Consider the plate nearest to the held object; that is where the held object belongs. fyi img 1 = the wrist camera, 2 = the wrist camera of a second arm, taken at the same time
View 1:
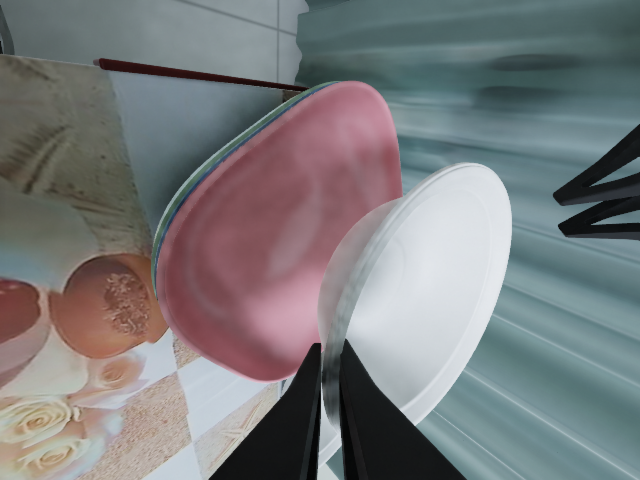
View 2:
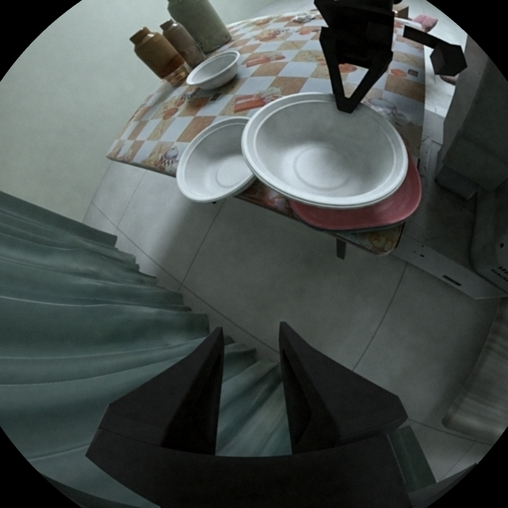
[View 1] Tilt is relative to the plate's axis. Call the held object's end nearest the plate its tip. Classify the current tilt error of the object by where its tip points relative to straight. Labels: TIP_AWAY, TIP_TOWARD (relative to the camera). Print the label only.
TIP_AWAY

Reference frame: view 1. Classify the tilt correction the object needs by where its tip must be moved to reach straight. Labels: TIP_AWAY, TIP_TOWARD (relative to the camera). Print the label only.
TIP_TOWARD

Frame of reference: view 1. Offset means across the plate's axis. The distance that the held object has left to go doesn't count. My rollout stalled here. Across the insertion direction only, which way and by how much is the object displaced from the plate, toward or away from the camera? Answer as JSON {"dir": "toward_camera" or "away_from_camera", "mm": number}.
{"dir": "away_from_camera", "mm": 31.9}

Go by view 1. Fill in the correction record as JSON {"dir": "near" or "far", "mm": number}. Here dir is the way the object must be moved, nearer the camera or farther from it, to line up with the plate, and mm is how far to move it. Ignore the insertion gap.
{"dir": "near", "mm": 31.9}
